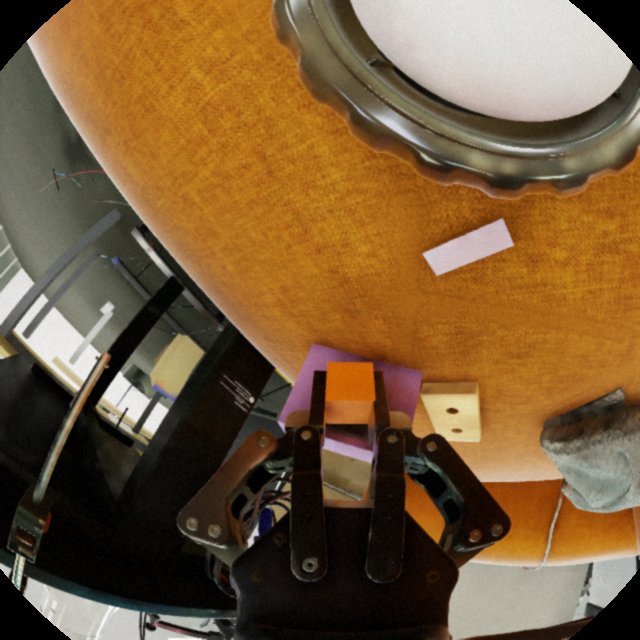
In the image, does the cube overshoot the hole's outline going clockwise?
No.

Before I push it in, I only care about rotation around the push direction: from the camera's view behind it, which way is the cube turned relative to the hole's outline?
Counterclockwise

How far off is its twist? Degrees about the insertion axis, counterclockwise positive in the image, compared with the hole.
+17

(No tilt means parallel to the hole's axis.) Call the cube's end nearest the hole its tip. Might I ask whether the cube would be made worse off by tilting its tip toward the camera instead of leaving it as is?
Yes
